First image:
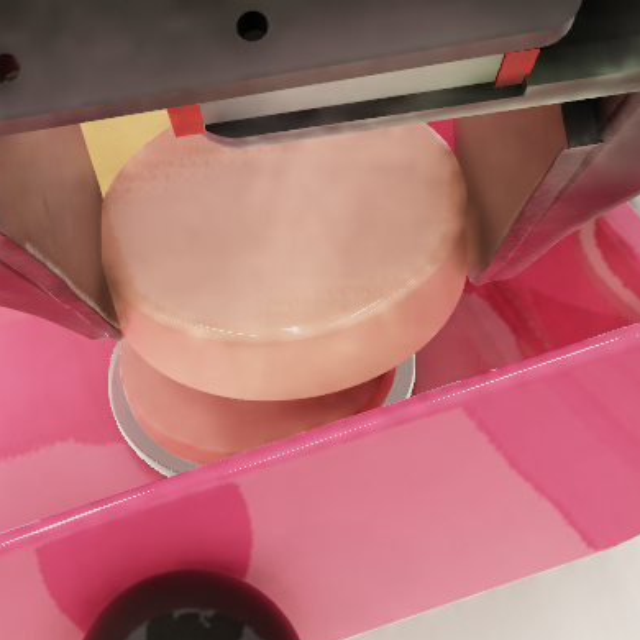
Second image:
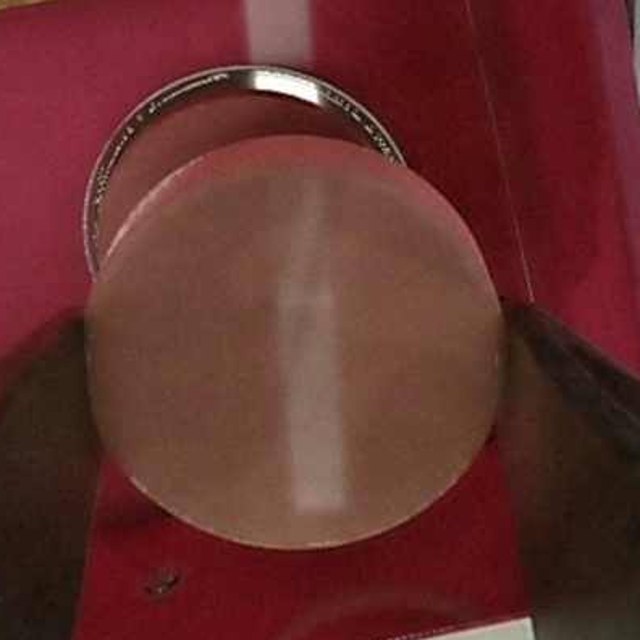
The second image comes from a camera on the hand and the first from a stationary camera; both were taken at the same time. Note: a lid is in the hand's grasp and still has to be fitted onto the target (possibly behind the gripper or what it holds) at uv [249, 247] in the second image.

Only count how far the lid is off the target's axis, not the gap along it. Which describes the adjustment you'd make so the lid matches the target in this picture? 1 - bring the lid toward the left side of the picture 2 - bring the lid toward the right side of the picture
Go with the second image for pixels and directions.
1
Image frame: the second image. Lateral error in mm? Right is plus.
7.5 mm
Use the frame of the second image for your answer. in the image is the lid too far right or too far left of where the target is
too far right
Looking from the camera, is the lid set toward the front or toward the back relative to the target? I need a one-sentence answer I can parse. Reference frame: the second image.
It is set toward the back.
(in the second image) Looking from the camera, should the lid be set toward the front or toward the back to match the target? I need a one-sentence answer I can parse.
It should be set toward the front.
